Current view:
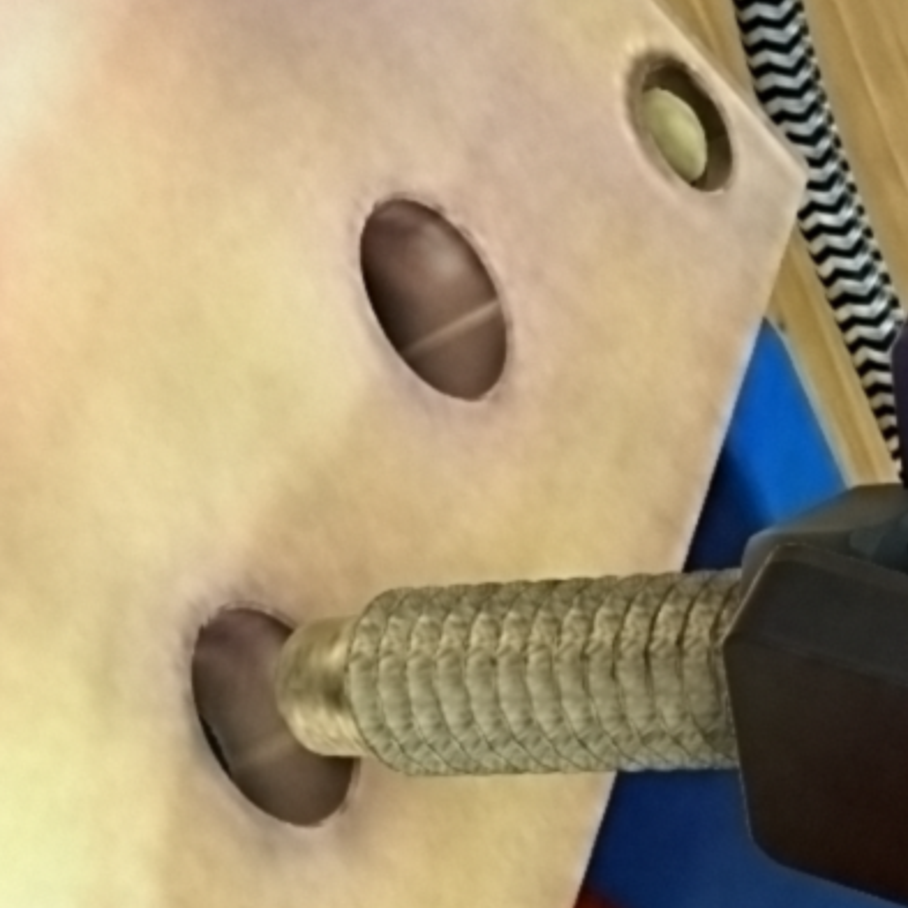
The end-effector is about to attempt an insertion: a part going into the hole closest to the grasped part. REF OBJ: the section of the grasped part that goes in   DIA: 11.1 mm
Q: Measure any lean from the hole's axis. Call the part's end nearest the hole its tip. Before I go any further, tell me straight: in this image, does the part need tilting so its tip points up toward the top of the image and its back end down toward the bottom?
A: No
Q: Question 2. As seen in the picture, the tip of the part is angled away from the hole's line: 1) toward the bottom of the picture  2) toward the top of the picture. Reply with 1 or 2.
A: 2
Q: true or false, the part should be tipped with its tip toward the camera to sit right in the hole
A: true
